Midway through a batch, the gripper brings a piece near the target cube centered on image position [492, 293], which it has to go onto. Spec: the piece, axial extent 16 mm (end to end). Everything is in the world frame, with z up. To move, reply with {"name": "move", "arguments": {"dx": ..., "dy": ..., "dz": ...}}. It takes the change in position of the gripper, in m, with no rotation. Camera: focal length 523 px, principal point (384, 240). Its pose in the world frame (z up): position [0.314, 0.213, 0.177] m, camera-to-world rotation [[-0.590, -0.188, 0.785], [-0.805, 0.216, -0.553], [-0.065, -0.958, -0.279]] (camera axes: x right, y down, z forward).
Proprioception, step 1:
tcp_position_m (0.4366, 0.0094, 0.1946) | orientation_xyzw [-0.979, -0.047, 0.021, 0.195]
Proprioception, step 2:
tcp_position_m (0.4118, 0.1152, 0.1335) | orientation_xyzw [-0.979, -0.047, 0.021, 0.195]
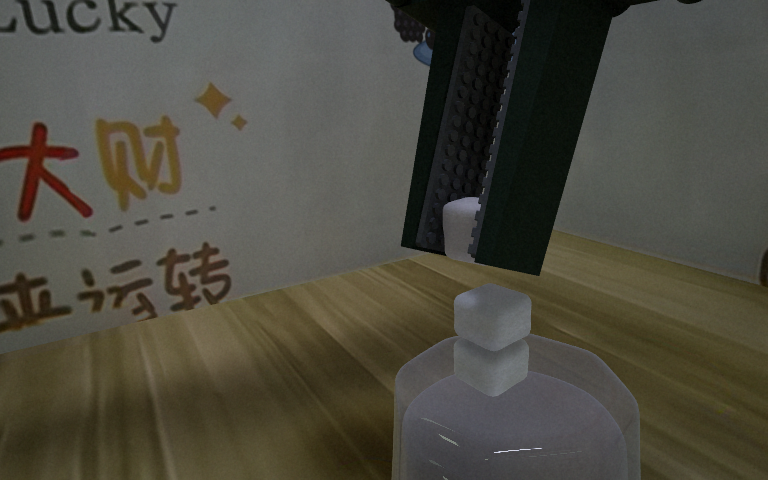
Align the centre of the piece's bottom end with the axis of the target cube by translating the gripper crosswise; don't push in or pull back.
{"name": "move", "arguments": {"dx": -0.0062, "dy": 0.0015, "dz": 0.0000}}
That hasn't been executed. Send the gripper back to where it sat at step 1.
{"name": "move", "arguments": {"dx": 0.0248, "dy": -0.1058, "dz": 0.0611}}
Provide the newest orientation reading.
[-0.979, -0.047, 0.021, 0.195]
